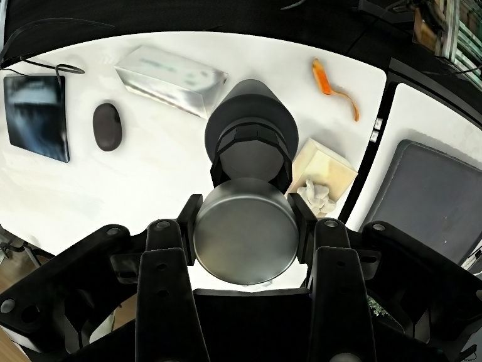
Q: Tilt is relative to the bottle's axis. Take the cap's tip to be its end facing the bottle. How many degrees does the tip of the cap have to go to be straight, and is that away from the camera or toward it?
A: 14°, toward the camera
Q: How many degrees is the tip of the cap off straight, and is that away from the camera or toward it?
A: 14°, away from the camera
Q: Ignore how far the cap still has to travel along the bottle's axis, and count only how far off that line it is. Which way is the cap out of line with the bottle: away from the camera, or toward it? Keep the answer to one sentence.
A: It is out of line away from the camera.
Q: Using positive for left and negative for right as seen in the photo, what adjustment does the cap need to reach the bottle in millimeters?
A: -2.8 mm
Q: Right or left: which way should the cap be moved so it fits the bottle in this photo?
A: right
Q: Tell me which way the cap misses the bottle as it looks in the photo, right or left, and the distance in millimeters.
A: Left, 2.8 millimeters
